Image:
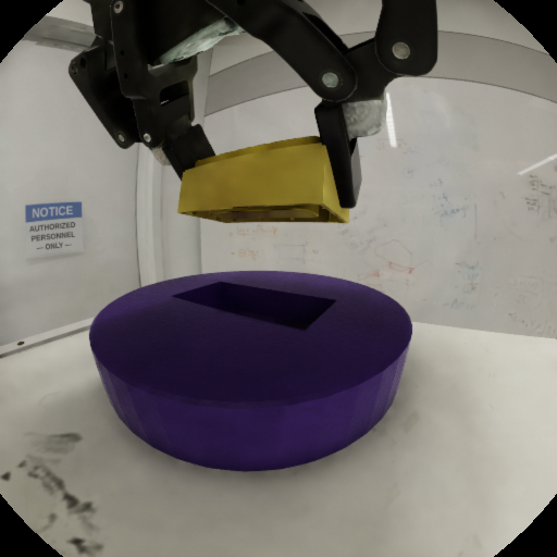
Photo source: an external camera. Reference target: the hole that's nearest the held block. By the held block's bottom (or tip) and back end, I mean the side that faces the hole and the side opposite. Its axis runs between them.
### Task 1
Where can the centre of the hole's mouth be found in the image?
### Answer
[249, 298]
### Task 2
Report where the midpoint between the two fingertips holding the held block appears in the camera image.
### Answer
[276, 204]
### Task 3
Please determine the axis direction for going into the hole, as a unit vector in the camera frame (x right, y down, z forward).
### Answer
[-0.01, 0.98, 0.22]
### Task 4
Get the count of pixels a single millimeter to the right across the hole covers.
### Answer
2.3
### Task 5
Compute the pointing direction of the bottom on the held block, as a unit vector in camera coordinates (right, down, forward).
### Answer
[-0.08, 0.99, 0.08]
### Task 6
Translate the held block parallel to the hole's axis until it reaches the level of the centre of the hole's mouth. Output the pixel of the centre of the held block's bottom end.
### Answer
[259, 300]
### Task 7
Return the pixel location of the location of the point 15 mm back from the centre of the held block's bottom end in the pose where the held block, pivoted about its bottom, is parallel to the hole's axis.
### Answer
[259, 178]
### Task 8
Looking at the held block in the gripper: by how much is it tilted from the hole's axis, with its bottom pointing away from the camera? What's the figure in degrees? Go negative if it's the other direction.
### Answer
-7
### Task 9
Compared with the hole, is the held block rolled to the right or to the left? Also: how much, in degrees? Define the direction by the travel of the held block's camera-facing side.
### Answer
0°
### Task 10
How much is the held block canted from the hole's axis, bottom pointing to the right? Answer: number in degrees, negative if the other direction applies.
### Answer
-5
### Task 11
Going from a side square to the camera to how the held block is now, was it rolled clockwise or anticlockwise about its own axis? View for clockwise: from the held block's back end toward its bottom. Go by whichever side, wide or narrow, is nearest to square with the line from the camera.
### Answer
Clockwise
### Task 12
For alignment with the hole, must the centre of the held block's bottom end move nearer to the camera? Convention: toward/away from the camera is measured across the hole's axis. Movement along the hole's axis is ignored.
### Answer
No
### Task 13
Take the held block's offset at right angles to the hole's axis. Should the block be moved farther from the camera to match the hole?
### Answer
Yes
